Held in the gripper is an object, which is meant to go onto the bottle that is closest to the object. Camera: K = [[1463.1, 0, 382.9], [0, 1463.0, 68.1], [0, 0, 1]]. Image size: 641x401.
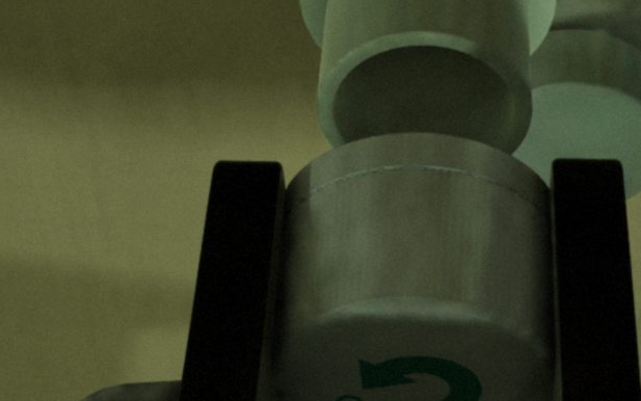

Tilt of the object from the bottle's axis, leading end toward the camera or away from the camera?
toward

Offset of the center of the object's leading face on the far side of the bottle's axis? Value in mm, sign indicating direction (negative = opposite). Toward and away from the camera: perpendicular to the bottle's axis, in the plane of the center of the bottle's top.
1.7

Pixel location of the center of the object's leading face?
(418, 221)

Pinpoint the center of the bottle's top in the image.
(423, 113)

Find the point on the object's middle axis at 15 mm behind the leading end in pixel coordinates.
(415, 338)

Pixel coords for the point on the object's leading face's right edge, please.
(559, 225)

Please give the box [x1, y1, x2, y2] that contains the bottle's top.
[315, 32, 533, 187]

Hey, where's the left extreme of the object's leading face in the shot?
(279, 216)

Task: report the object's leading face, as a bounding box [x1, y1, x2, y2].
[279, 131, 559, 299]

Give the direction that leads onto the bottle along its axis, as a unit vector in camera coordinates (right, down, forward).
[0.04, -0.68, 0.73]

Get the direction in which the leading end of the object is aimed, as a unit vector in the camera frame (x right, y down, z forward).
[0.04, -0.73, 0.68]

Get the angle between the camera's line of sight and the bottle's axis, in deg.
45 deg

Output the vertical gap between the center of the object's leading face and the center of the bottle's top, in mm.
15.0 mm

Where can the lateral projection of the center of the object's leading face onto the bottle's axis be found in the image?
(420, 211)

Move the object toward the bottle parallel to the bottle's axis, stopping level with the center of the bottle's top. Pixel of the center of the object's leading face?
(421, 124)

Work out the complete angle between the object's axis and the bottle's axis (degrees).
4 deg
